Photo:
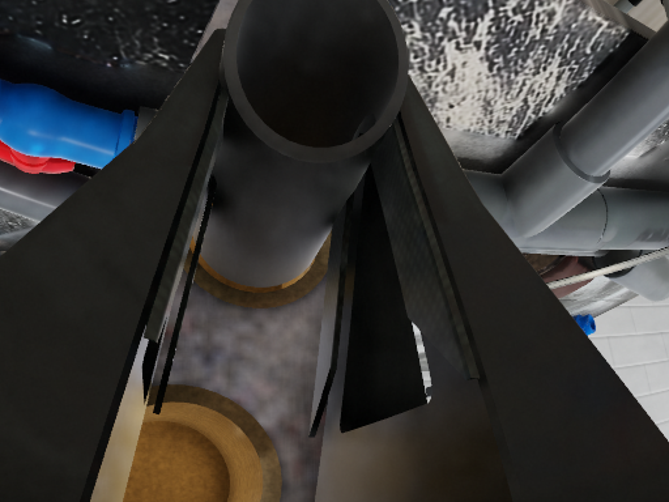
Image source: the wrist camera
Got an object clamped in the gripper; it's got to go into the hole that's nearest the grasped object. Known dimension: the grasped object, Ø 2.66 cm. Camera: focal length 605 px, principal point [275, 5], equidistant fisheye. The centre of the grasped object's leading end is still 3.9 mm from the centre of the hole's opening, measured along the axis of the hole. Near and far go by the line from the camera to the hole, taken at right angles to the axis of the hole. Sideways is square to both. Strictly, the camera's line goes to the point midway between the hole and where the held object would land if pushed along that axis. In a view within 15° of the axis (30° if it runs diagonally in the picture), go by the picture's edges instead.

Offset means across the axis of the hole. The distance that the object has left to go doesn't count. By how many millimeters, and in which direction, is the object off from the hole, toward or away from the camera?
1.7 mm toward the camera

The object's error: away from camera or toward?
Toward the camera.

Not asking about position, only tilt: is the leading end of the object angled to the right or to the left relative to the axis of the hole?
Right

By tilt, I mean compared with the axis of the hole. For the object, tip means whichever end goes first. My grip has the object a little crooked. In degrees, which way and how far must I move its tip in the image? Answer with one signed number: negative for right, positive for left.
3.8°

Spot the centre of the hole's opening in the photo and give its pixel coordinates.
[253, 228]

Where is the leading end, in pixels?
[256, 228]

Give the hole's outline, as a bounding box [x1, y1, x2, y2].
[185, 170, 319, 292]

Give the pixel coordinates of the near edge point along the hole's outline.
[223, 283]

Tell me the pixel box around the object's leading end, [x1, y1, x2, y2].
[191, 174, 319, 287]

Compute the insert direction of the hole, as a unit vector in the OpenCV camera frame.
[-0.25, 0.71, 0.66]

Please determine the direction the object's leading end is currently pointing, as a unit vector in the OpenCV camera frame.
[-0.19, 0.73, 0.66]

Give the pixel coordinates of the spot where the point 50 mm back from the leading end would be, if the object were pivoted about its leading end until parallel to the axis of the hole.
[336, 77]

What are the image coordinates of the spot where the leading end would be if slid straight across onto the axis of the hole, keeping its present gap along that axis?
[257, 220]

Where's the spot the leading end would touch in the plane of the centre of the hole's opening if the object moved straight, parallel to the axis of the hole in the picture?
[252, 235]
